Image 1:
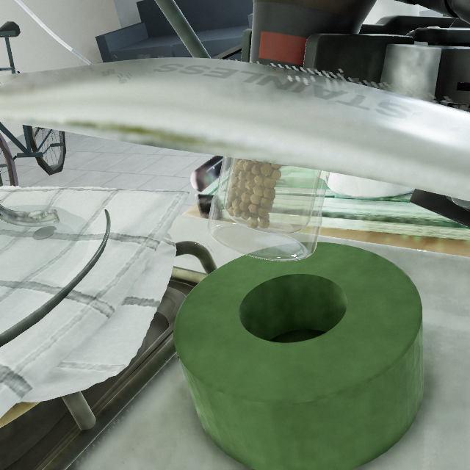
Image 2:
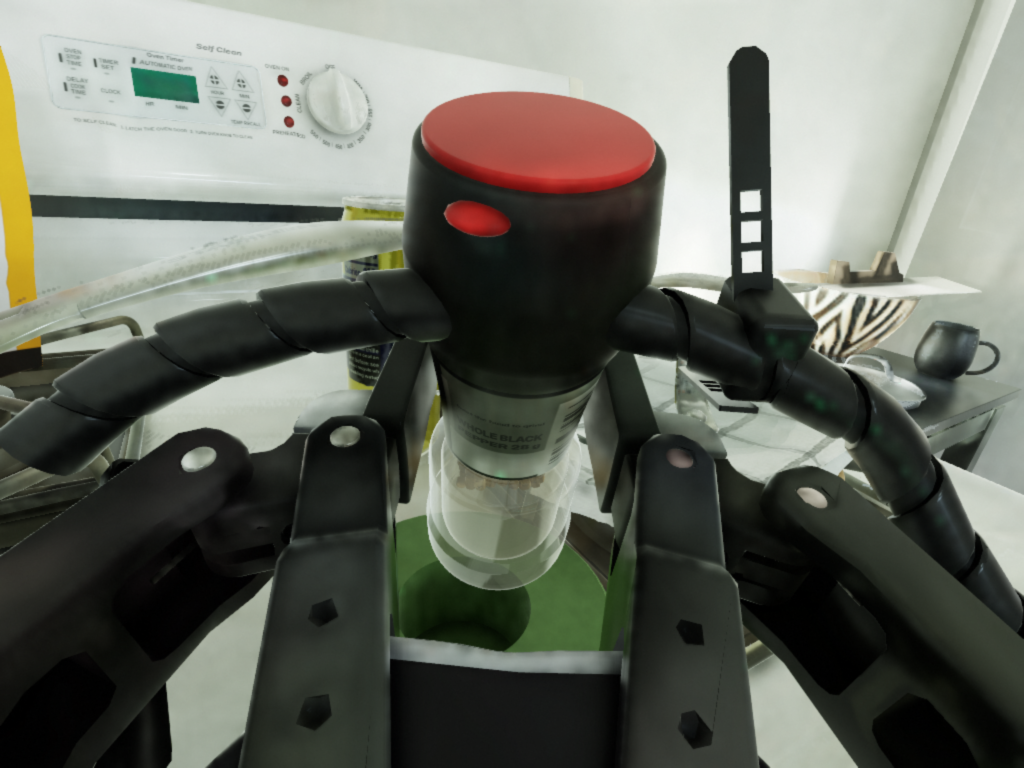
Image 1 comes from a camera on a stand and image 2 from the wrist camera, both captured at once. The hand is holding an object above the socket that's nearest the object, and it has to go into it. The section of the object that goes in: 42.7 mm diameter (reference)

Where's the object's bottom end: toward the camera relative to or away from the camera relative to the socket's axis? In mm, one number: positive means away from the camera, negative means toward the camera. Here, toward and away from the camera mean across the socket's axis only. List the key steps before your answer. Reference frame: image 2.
Image 2: bottom at (497, 525), socket at (464, 603)
Image 1: bottom at (260, 241), socket at (291, 305)
Let g be the gap along the axis, d the offset away from image 2's camera, and s the offset to the right in image 2
s ≈ 8.7 mm
In image 2 it looks 22.6 mm out along the axis: 0.69 g + 0.72 d - 0.02 s = 22.6
In image 1 it looks 26.1 mm out along the axis: 0.79 g - 0.27 d + 0.55 s = 26.1
Solving: g = 28.5 mm, d = 4.3 mm
Final answer: 4.3

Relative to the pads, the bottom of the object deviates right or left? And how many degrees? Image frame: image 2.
left, 1°

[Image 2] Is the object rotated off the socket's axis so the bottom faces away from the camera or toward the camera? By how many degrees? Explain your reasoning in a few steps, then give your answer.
If it were straight, the object would be seen about 52° from end-on
It's seen about 28° from end-on
Its rear end leans 52 - 28 = 24° toward the camera, so its bottom points away from the camera
Final answer: away, 24°
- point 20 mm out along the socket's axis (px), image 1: (284, 264)
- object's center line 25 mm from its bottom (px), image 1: (273, 179)
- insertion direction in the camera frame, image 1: [0.19, 0.86, 0.48]
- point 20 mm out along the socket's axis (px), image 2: (467, 554)
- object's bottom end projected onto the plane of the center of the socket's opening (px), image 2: (491, 594)
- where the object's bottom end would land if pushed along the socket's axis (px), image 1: (271, 299)

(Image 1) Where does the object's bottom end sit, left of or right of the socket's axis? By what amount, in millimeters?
left, 7.6 mm
